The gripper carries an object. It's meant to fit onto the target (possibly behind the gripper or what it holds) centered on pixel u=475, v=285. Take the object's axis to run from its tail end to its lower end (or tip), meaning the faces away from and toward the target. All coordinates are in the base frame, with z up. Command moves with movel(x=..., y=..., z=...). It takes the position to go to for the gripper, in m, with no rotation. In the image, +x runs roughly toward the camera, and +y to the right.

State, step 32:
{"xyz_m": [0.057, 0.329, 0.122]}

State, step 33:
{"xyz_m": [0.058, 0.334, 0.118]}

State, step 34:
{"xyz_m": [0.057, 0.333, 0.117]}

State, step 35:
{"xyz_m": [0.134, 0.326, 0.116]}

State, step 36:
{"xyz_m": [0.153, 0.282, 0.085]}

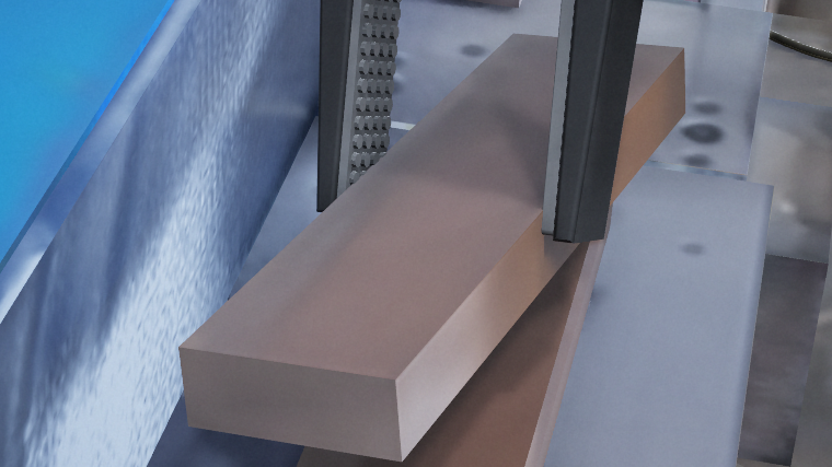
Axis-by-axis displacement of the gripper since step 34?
[0.096, -0.051, -0.032]
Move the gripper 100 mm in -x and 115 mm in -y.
movel(x=0.053, y=0.167, z=0.085)
